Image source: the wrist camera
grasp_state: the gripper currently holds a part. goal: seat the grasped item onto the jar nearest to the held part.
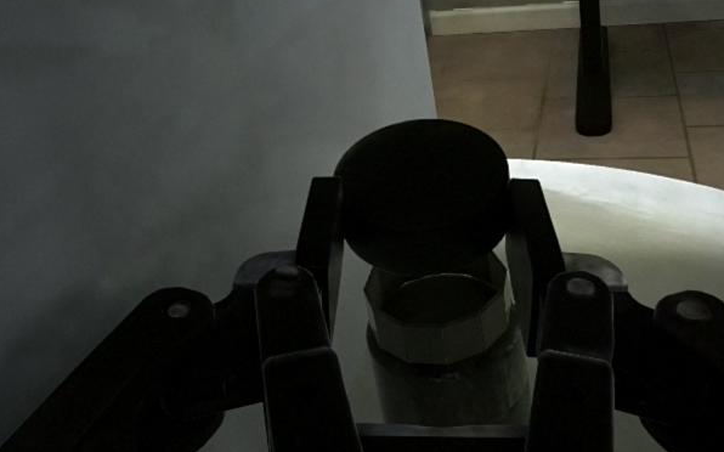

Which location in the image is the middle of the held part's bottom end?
[425, 212]
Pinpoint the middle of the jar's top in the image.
[434, 279]
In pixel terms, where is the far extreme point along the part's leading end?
[417, 158]
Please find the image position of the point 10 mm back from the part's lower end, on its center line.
[420, 183]
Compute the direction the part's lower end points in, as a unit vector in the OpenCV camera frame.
[0.15, 0.84, 0.53]
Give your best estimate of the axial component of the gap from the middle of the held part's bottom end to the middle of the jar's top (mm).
20.8 mm
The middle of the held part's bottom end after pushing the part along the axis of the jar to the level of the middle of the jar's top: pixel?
[436, 279]
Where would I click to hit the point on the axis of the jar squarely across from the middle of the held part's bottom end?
[424, 212]
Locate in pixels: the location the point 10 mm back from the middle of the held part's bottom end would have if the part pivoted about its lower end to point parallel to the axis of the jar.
[420, 178]
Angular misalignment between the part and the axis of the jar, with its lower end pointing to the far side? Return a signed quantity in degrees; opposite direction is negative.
11
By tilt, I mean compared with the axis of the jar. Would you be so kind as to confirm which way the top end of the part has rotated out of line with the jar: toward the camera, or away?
Toward
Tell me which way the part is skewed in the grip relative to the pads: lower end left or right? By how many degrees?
Right, 8°
